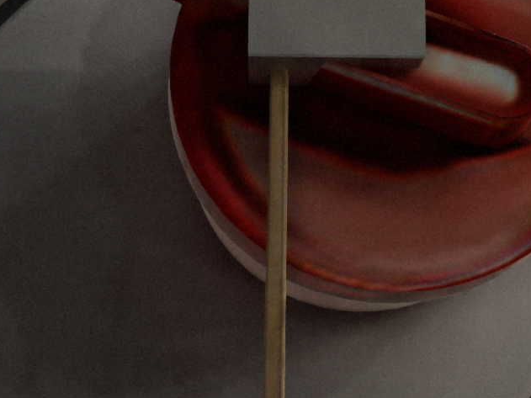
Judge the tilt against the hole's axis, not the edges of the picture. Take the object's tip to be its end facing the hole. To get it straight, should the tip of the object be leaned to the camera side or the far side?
Lean it 8° to the camera side.
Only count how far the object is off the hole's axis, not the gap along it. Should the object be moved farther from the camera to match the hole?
Yes
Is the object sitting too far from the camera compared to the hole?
No
